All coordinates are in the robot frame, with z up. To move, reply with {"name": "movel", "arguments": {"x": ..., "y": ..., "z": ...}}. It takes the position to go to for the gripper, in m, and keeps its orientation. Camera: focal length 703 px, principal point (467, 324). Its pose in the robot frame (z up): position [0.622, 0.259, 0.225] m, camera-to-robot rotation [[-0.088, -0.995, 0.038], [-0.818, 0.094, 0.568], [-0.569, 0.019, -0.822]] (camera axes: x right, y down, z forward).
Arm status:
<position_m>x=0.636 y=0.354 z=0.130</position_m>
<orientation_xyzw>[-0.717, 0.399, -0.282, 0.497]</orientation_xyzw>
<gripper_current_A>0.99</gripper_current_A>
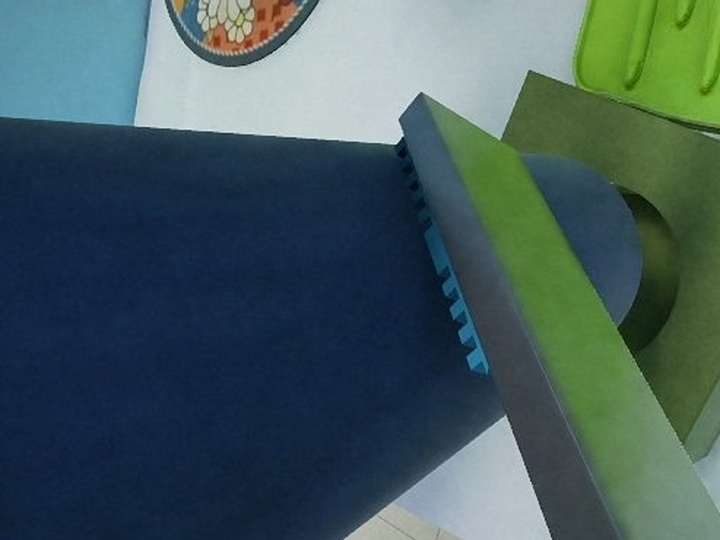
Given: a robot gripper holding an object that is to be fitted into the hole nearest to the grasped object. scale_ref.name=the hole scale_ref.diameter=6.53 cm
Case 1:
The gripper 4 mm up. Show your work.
Now at x=0.636 y=0.354 z=0.130
Move by x=0.000 y=0.000 z=0.004
x: 0.636 + 0.000 = 0.636
y: 0.354 + 0.000 = 0.354
z: 0.130 + 0.004 = 0.134
Final answer: {"name": "movel", "arguments": {"x": 0.636, "y": 0.354, "z": 0.134}}
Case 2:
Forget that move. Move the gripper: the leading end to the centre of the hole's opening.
{"name": "movel", "arguments": {"x": 0.632, "y": 0.355, "z": 0.096}}
